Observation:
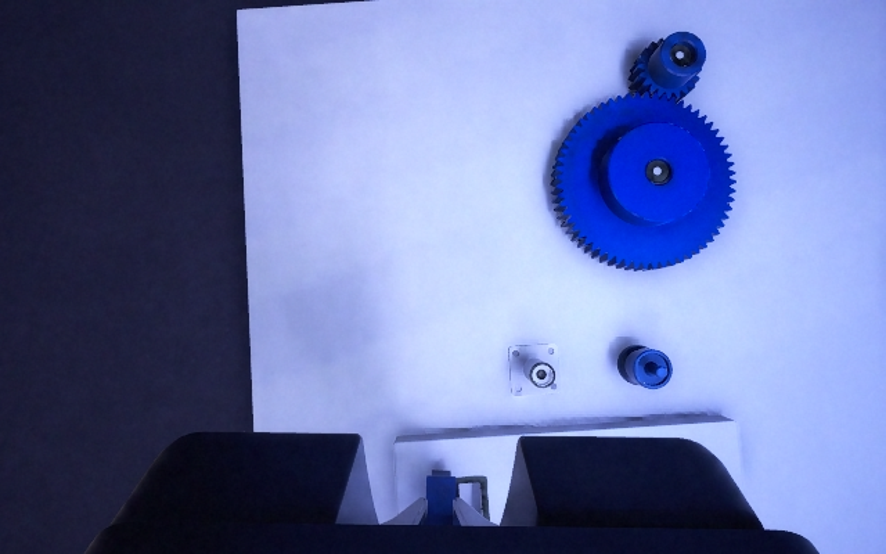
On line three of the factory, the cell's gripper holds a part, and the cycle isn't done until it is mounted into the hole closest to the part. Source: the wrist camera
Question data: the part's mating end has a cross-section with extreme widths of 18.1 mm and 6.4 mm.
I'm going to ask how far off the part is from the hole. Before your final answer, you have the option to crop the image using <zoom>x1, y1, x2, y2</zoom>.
<zoom>350, 394, 510, 554</zoom>
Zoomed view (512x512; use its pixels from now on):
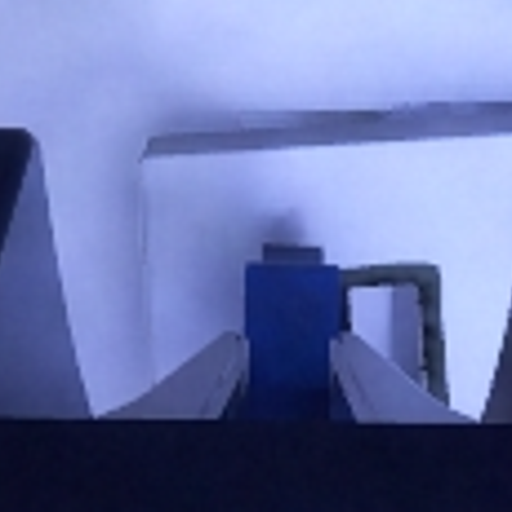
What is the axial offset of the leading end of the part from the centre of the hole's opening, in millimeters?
1
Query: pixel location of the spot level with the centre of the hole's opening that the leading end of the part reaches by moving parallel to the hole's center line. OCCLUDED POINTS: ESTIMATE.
[289, 331]
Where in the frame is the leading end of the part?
[289, 333]
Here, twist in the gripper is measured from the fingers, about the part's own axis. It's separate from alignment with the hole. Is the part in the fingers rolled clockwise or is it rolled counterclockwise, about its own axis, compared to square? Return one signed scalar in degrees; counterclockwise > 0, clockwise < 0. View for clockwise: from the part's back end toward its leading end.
-1
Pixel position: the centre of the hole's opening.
[390, 378]
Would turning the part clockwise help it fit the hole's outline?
No.
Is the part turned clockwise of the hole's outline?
Yes.
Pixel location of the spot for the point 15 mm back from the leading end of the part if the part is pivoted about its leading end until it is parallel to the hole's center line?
[287, 392]
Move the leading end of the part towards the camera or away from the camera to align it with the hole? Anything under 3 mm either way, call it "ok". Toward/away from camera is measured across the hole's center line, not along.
away
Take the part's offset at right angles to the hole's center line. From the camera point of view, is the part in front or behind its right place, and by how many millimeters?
In front, 5 mm
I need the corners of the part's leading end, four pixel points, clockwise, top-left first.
[261, 244], [323, 246], [316, 423], [255, 421]
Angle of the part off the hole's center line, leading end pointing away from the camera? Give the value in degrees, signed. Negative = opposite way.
0
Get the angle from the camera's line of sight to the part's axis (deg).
20
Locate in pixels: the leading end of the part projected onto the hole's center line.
[390, 381]
